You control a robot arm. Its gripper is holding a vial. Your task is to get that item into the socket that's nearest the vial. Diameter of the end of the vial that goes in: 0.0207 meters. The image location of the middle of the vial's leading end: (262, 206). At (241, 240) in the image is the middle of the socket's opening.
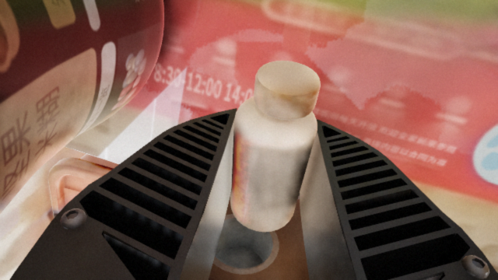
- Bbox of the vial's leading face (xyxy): [230, 181, 293, 234]
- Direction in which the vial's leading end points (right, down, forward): [-0.07, 0.73, 0.68]
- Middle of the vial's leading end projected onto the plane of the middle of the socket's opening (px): (256, 237)
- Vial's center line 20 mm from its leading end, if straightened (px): (270, 155)

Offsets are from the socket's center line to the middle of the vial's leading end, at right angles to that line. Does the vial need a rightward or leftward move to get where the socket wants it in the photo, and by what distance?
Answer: Leftward, 5 mm

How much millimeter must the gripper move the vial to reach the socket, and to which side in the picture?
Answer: 5 mm to the left

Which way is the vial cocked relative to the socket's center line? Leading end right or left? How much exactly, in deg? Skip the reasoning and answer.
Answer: 0°

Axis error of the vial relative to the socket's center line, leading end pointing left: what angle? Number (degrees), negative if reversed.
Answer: 0

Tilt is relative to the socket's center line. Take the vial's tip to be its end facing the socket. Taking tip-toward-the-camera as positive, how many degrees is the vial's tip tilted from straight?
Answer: -11 degrees

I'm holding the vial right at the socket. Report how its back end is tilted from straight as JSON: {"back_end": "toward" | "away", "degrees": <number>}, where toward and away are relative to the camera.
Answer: {"back_end": "toward", "degrees": 11}

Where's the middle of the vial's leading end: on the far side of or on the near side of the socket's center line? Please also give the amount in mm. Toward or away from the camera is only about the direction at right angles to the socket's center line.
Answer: 3 mm to the far side

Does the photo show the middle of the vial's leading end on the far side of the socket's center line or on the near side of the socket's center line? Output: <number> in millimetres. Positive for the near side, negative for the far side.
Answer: -3
